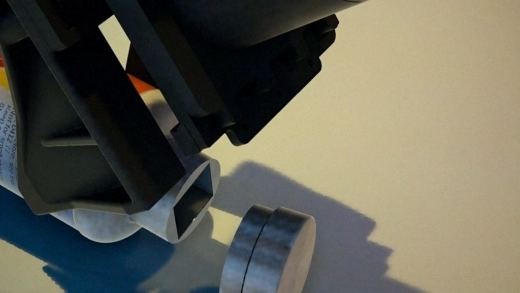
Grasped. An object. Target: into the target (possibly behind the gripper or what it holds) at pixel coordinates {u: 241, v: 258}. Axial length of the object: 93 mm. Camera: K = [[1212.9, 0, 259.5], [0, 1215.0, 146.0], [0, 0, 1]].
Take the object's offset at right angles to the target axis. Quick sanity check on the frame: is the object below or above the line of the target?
Above
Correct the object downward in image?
Yes
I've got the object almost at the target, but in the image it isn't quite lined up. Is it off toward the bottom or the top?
top
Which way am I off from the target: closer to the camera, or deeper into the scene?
Deeper into the scene.
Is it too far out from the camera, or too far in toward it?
Too far out from the camera, 9.7 mm.
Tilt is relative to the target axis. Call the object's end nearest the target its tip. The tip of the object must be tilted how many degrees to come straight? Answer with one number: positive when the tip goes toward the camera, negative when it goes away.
-3.5°
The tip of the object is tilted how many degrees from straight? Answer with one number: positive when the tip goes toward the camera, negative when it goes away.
+3.5°
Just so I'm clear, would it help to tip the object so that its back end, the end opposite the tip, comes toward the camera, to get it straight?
Yes
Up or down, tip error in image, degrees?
Down 10.7°
